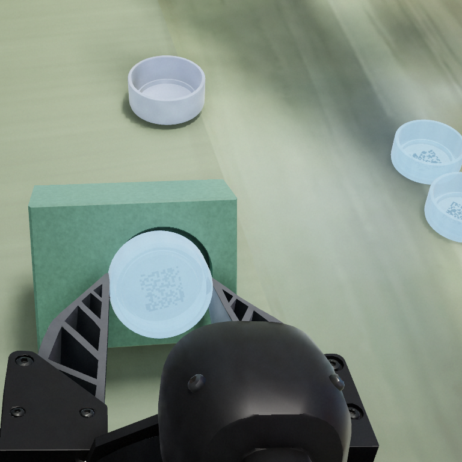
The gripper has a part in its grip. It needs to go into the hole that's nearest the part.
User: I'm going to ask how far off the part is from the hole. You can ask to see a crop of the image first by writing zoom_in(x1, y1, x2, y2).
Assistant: zoom_in(70, 170, 300, 400)
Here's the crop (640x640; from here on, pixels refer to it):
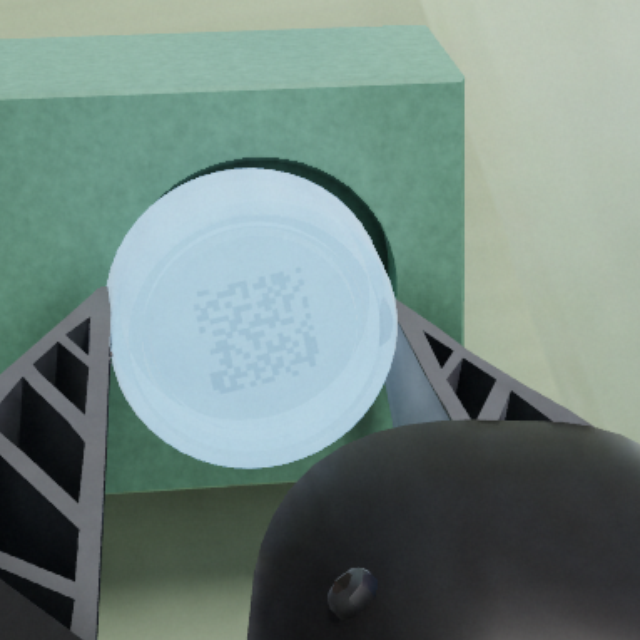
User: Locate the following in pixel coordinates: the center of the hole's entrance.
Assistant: [258, 293]
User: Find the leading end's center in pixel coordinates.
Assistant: [245, 302]
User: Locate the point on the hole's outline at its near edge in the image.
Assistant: [225, 161]
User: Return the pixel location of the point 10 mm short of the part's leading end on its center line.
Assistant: [254, 331]
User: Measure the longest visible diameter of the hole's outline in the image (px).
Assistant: 282 px
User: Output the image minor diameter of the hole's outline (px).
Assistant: 264 px
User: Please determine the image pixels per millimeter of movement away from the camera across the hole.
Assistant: 8.0
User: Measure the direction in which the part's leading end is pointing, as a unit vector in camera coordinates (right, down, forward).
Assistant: [-0.18, -0.27, 0.95]
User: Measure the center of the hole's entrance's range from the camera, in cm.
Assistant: 27.1 cm
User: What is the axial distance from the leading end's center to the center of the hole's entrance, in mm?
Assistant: 3.8 mm
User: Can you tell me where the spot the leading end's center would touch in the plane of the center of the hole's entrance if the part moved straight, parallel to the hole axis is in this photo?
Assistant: [243, 291]
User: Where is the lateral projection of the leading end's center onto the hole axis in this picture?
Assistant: [260, 303]
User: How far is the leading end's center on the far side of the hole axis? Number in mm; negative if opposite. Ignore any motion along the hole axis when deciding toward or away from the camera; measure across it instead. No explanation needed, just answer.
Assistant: -0.6
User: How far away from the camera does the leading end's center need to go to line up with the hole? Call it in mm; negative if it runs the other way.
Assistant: +0.6
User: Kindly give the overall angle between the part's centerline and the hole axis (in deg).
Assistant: 1 deg
